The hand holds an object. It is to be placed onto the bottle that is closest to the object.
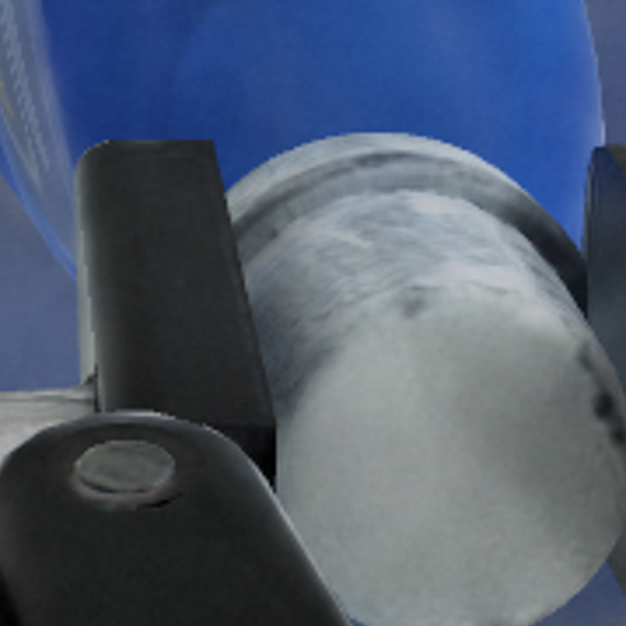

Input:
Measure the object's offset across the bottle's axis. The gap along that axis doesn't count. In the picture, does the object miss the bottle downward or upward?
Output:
It misses downward in the picture.
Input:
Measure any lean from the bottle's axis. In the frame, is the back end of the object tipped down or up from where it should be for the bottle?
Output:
up
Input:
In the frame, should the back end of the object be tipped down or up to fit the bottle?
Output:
down
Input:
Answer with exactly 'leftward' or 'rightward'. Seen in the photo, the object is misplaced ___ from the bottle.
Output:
leftward
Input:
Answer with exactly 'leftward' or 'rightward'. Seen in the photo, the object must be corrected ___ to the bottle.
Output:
rightward
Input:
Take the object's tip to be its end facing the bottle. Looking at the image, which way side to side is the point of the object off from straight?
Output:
Right
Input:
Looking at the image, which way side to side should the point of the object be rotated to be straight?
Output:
Left
